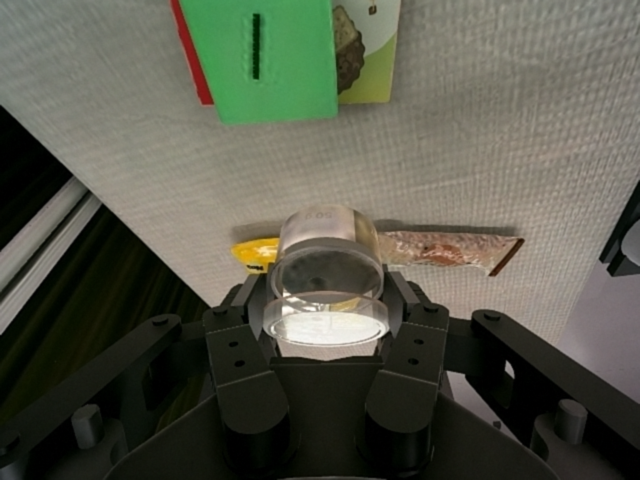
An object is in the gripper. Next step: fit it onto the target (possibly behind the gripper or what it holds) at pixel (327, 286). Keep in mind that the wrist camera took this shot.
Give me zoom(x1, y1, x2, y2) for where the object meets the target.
zoom(230, 170, 430, 370)
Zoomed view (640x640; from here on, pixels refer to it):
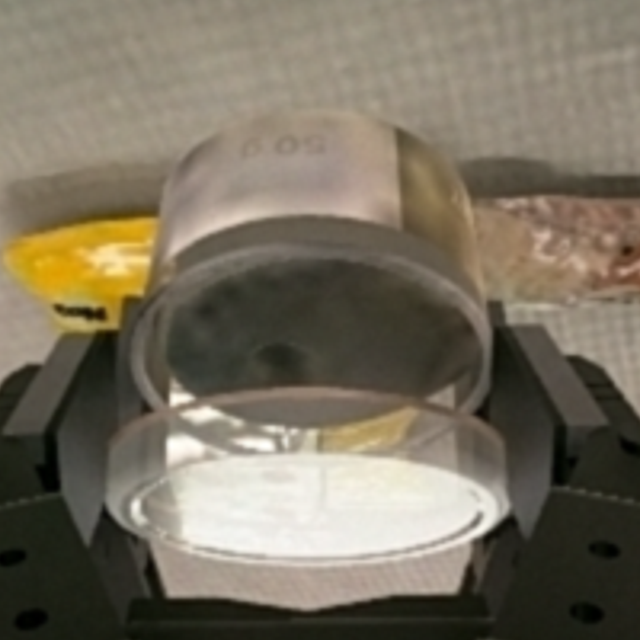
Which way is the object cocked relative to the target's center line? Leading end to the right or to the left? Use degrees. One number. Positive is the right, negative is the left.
-1
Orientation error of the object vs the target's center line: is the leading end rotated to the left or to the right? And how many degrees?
1 degree left
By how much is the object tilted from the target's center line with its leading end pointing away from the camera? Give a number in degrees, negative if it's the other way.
-12
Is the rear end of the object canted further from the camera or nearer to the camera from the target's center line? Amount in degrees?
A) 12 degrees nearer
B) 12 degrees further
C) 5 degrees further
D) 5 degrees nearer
B
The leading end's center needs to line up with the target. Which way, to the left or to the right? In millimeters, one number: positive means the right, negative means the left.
1
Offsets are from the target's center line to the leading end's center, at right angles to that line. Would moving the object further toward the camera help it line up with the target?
Yes
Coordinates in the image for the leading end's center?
(307, 466)
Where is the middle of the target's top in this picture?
(312, 374)
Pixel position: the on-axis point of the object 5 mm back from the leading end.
(307, 498)
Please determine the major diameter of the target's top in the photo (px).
369
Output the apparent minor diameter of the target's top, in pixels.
220
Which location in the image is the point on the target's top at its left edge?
(128, 372)
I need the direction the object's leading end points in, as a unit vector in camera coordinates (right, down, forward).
[0.01, -0.85, 0.53]
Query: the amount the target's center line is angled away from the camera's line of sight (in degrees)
54
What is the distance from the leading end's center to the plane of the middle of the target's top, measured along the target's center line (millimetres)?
13
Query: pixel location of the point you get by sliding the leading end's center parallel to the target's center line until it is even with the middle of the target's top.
(308, 396)
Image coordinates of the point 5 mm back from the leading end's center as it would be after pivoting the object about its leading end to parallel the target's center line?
(307, 495)
